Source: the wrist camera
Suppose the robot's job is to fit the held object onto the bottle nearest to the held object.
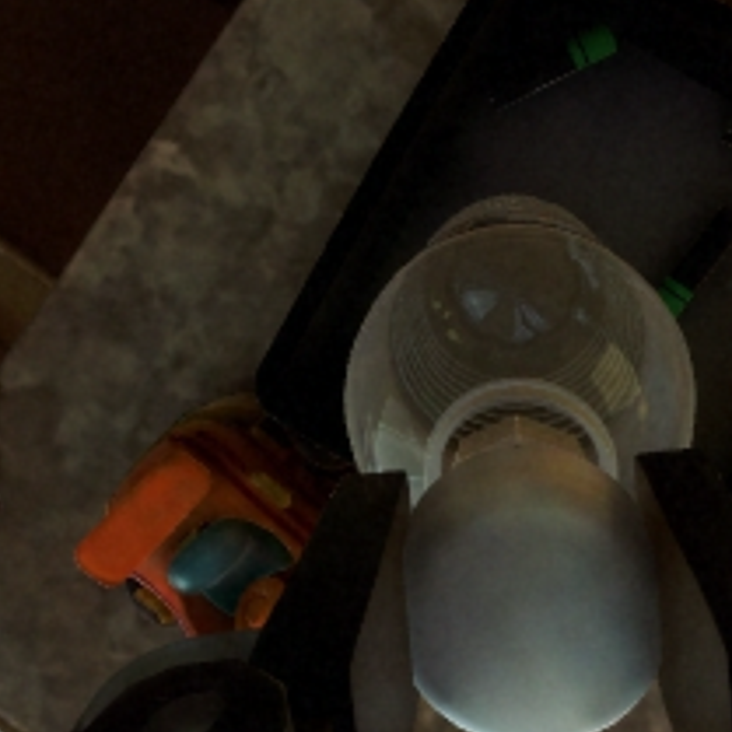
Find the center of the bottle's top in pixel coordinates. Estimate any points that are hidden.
[521, 514]

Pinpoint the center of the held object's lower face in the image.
[526, 569]

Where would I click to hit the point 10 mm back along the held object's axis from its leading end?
[530, 619]

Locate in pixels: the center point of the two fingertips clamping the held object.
[524, 550]

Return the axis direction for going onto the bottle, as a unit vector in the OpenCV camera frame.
[0.07, -0.12, 0.99]

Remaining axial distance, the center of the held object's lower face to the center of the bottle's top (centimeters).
2.05 cm

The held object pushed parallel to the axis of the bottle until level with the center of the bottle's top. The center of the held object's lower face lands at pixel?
[522, 492]

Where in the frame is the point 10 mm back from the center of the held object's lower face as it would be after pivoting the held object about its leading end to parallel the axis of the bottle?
[528, 620]

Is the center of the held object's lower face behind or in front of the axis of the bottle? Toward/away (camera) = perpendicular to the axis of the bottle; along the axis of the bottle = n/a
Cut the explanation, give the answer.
in front

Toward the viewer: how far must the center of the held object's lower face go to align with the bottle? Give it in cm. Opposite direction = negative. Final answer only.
-0.30

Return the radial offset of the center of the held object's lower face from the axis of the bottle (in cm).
0.30
